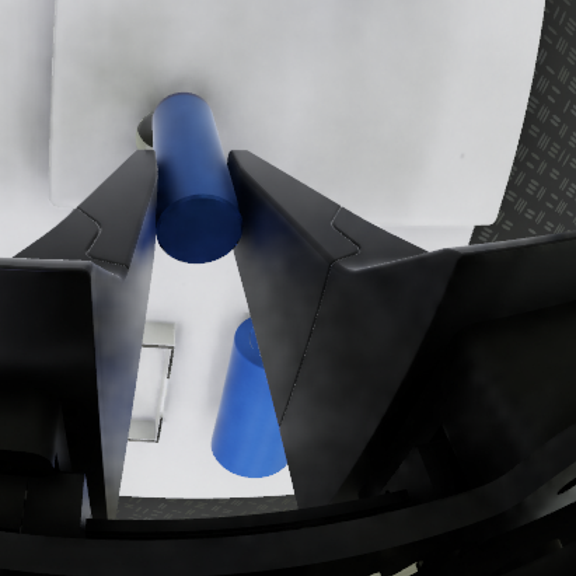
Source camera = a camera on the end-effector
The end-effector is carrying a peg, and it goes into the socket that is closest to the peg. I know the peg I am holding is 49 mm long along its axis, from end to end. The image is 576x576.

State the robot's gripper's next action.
Swing the peg's tail end 8° toward the viewer, pivoting on its leading end. Move the peg 5.1 mm to the left and 5.7 mm away from the viewer. Then guide it straight in.

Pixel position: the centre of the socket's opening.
[166, 138]

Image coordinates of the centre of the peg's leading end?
[182, 119]

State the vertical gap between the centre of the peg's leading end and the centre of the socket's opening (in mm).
4.2 mm

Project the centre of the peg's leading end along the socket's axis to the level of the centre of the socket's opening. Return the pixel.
[181, 115]
